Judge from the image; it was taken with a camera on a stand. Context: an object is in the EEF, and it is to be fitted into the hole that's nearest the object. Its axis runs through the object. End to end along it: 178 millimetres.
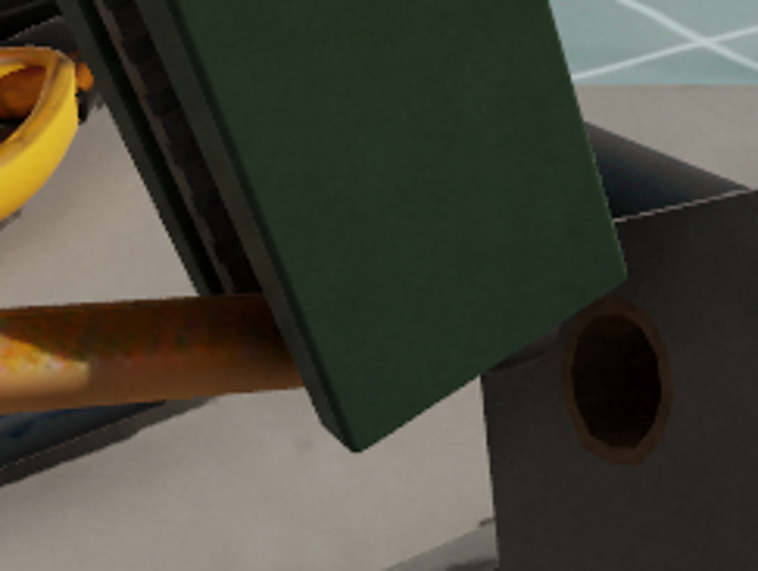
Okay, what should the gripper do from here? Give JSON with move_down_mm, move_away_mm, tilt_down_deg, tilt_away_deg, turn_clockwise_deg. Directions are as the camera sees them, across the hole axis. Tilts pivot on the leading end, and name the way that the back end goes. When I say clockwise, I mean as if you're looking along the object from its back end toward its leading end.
{"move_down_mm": 5.0, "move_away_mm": -0.3, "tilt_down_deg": 0, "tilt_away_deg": 0, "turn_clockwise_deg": 0}
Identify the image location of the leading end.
(536, 321)
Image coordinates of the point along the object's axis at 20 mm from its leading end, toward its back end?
(300, 336)
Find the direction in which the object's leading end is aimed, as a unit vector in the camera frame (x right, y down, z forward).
[0.84, -0.02, 0.54]
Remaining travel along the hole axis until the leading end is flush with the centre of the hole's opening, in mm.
6.5 mm
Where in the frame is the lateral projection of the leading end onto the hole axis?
(544, 388)
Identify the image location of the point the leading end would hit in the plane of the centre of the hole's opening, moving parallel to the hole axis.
(606, 316)
